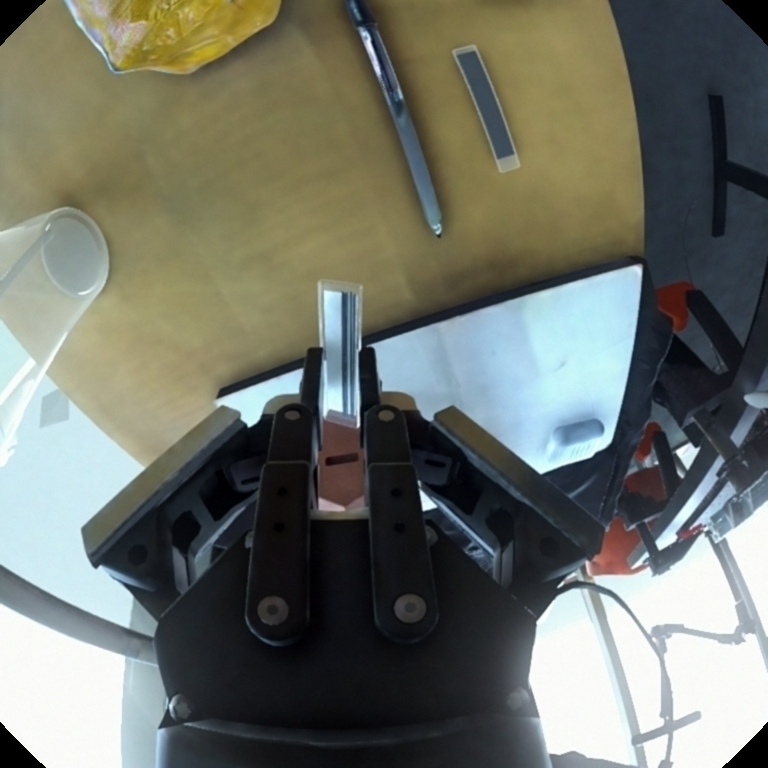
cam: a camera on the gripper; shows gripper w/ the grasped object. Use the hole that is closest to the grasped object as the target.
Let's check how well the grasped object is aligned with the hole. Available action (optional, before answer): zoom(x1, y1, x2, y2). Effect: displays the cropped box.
zoom(270, 270, 490, 490)
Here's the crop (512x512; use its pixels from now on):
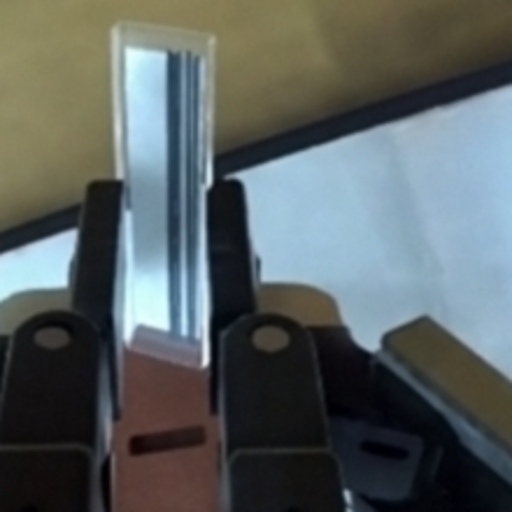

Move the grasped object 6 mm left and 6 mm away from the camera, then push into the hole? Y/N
No. Swing the grasped object's rear end 12° left, pivoting on its leading end. Roll it 24° counterclockwise, as seen from its rear end. Then make that move, and guide it straight in.

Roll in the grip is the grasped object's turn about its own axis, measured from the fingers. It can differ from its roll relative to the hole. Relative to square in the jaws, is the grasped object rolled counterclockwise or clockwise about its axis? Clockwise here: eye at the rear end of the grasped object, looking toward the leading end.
clockwise
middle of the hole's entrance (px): (167, 440)
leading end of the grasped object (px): (167, 354)
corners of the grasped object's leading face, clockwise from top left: (134, 337), (209, 358), (202, 371), (125, 350)
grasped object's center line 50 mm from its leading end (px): (162, 127)
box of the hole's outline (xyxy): [128, 424, 206, 456]
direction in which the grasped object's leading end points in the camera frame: [-0.06, 0.80, 0.60]
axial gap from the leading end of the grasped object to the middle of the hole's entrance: 33 mm
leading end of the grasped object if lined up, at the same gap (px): (130, 345)
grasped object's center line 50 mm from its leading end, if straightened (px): (100, 144)
